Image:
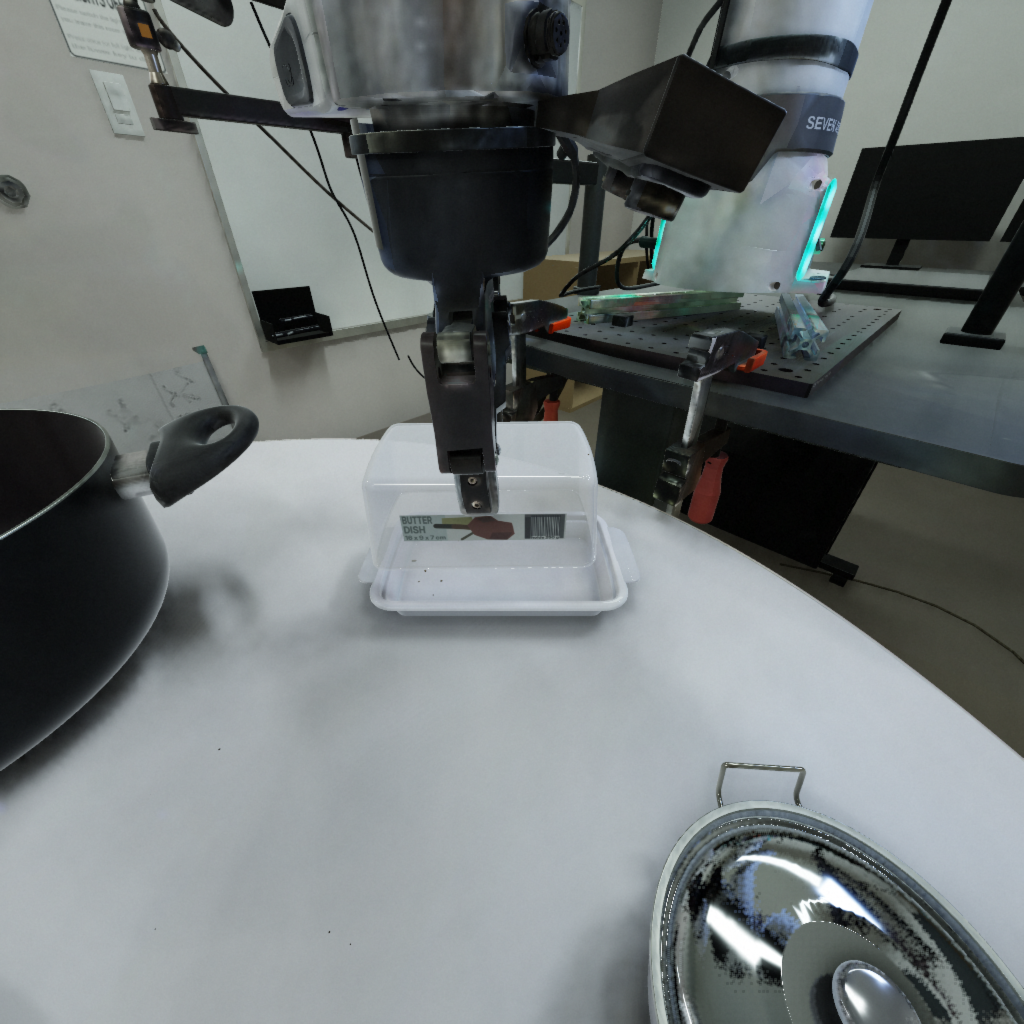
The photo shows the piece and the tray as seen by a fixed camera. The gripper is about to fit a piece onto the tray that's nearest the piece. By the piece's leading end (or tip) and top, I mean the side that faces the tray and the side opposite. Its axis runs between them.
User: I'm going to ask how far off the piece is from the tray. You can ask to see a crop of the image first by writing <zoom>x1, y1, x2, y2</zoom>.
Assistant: <zoom>250, 300, 850, 900</zoom>
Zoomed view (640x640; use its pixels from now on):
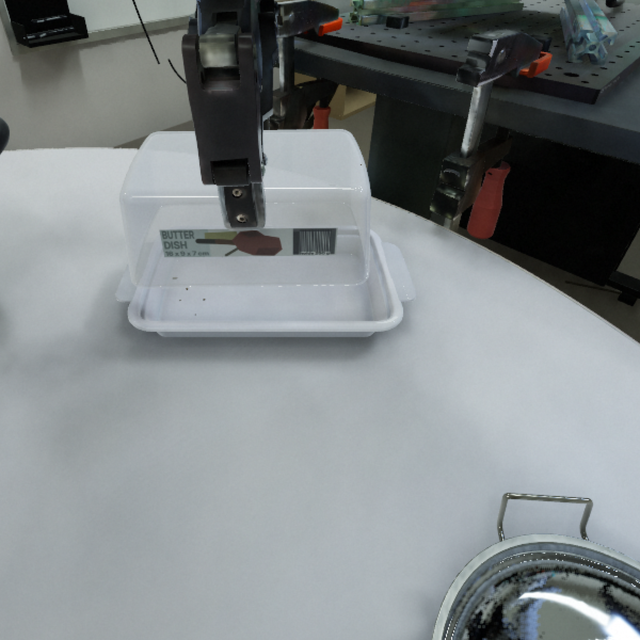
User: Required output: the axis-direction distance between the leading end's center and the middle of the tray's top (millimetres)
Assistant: 7.5
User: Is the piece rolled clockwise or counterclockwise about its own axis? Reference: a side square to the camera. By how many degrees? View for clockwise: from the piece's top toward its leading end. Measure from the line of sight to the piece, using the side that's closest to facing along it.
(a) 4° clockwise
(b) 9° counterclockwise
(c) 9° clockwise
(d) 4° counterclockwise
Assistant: a
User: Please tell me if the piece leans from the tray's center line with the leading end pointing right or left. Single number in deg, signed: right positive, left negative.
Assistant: 1
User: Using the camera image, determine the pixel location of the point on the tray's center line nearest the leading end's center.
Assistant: [266, 259]
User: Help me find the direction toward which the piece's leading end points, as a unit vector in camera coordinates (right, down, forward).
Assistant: [0.01, 0.79, 0.62]
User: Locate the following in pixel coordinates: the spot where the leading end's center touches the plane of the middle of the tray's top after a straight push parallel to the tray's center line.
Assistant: [252, 249]
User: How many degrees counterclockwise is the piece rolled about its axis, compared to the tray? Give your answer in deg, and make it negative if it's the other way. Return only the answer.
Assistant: 0
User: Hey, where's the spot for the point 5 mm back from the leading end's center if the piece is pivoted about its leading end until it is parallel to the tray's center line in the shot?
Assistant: [252, 234]
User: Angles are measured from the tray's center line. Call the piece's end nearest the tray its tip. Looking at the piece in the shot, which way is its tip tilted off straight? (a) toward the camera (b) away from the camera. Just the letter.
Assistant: b
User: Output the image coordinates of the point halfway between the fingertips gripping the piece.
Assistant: [251, 195]
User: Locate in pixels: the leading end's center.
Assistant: [252, 240]
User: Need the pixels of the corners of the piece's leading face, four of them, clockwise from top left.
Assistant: [153, 204], [354, 201], [375, 285], [123, 289]
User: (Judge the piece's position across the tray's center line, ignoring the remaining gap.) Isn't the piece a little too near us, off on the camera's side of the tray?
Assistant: No
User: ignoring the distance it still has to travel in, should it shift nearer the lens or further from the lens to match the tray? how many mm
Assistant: nearer the lens, 20.5 mm
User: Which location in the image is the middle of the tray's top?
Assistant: [266, 268]
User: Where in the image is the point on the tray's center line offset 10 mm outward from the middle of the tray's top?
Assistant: [266, 256]
